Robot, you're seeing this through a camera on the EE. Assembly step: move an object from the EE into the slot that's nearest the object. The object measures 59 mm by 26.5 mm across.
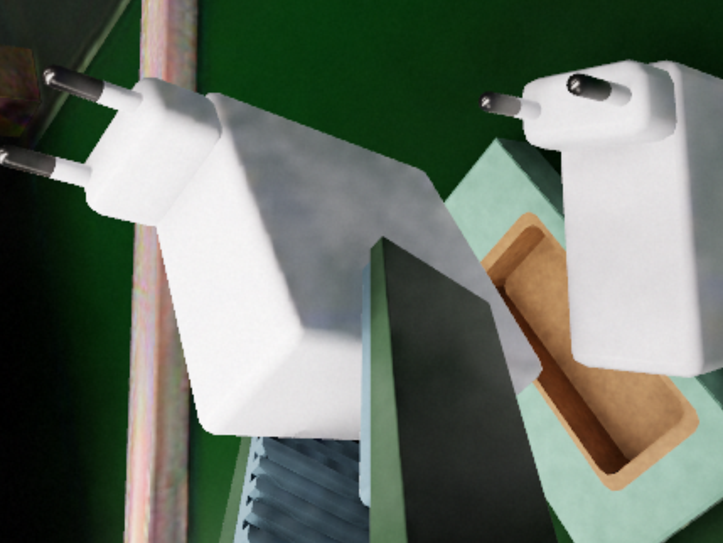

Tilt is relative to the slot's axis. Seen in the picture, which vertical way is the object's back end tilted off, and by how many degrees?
Up, 12°

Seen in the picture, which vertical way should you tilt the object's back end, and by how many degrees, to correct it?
Down, 12°

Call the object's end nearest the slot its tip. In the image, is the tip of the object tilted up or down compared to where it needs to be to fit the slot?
down

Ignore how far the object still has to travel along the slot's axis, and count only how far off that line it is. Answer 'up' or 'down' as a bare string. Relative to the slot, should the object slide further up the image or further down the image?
down

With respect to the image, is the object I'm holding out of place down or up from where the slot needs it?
up
